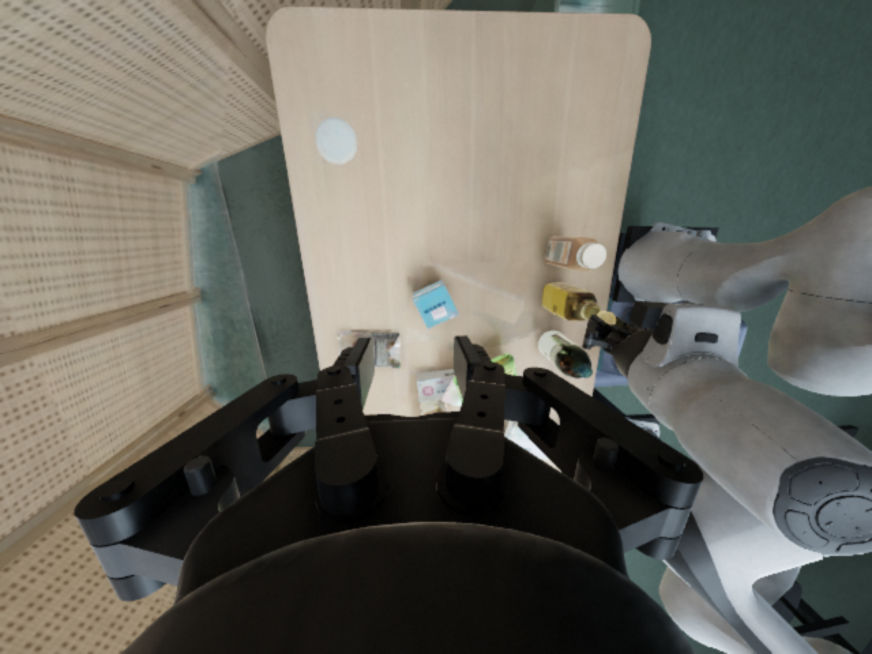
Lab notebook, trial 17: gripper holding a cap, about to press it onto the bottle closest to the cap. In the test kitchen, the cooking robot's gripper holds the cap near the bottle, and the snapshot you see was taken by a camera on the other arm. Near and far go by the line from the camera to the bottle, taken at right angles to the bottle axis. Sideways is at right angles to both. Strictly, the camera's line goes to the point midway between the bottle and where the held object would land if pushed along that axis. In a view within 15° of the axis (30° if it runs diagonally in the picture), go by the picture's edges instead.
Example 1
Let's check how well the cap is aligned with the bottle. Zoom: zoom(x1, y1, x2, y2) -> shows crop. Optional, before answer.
zoom(540, 260, 680, 400)
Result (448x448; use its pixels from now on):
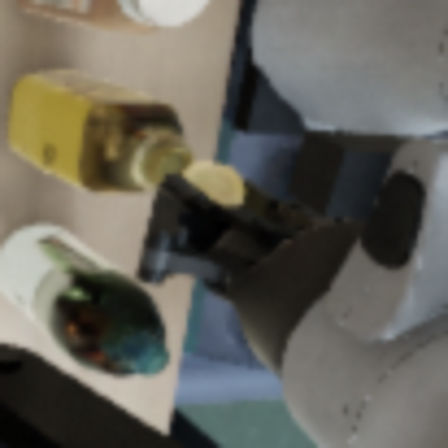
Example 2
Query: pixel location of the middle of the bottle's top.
(176, 169)
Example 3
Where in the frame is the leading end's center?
(203, 188)
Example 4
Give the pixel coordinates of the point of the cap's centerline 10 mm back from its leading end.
(213, 190)
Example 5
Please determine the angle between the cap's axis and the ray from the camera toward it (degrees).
27°
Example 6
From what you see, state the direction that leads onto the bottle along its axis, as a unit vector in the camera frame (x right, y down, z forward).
[-0.07, -0.31, 0.95]
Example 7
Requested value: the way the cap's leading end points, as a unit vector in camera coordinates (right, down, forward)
[0.06, -0.10, 0.99]
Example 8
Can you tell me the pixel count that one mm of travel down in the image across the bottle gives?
1.8
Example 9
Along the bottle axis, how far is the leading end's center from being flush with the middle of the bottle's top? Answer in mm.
Can't tell exactly from this far: probably 8 to 69 mm. A closer look would help.
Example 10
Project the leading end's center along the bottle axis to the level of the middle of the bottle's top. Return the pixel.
(174, 175)
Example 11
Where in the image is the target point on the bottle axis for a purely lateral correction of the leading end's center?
(205, 182)
